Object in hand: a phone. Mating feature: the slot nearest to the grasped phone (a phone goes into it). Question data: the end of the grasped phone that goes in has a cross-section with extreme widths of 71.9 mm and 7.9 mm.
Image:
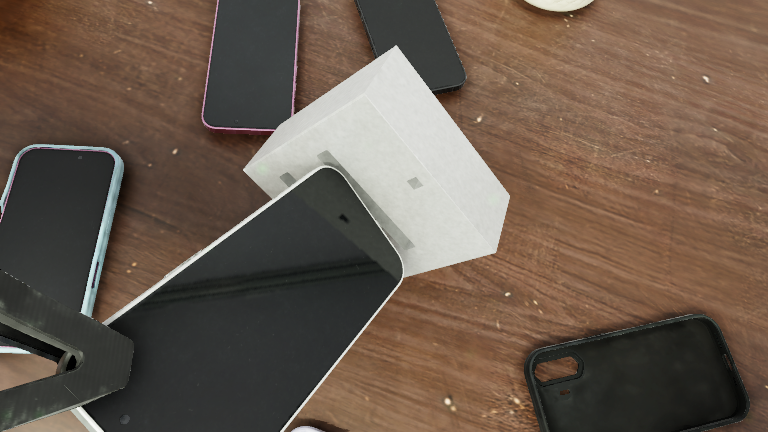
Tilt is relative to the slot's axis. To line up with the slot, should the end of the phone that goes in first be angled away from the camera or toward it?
toward
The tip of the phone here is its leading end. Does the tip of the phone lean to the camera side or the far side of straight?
It leans to the far side, by 6°.
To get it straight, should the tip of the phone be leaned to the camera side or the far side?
Lean it 6° to the camera side.
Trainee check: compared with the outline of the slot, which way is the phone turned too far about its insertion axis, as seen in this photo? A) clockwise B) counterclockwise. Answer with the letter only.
B
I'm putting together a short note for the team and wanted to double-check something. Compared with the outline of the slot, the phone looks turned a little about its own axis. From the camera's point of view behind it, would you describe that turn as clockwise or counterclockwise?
Counterclockwise
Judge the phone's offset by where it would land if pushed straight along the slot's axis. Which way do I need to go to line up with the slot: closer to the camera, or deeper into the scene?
Closer to the camera.
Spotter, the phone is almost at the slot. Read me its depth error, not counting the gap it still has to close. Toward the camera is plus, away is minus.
-2 mm
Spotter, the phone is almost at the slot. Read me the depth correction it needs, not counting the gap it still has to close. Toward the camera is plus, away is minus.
+2 mm
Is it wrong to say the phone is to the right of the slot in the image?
No
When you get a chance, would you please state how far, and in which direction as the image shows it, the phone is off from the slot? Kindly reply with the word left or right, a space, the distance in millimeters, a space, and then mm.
right 4 mm
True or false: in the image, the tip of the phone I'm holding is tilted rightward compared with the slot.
True
